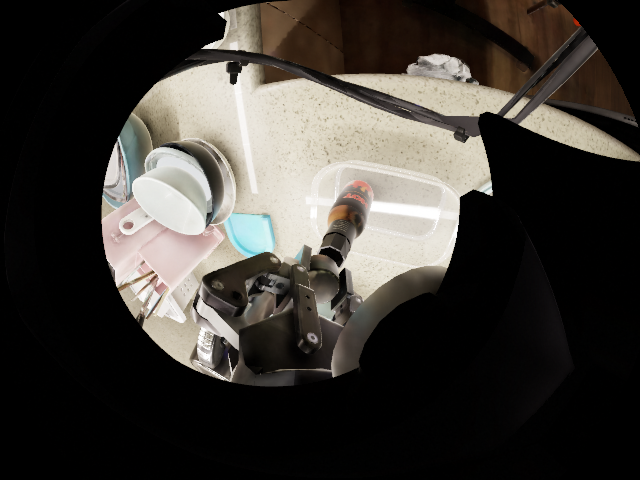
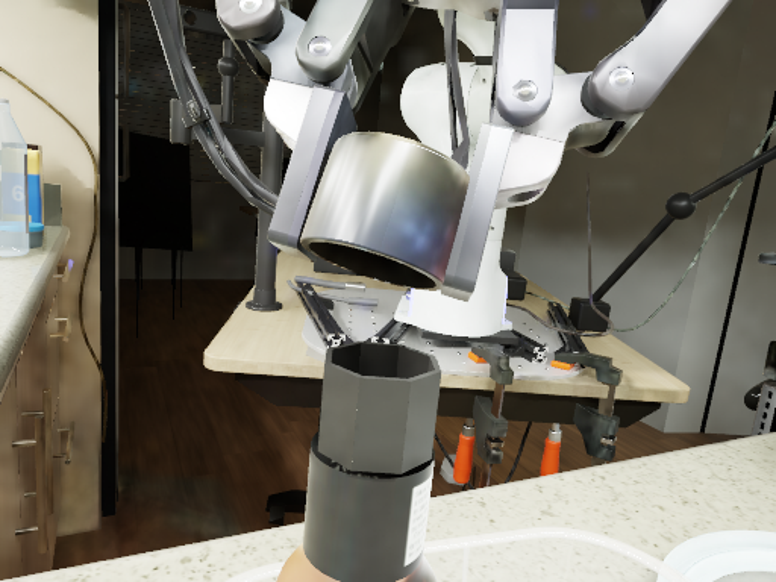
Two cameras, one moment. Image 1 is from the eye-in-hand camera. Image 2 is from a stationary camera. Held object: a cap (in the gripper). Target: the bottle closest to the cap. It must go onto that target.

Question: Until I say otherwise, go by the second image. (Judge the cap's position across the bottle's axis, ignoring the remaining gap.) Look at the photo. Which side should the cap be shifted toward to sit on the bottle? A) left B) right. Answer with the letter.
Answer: B
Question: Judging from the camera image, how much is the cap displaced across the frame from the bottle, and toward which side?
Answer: 4.3 mm toward the left
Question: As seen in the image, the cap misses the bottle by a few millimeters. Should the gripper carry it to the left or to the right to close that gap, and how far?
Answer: To the right, 4.3 mm
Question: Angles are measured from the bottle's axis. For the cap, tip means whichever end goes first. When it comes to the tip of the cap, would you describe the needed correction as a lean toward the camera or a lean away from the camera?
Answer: Away
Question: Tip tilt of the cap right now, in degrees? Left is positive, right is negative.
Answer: +11°
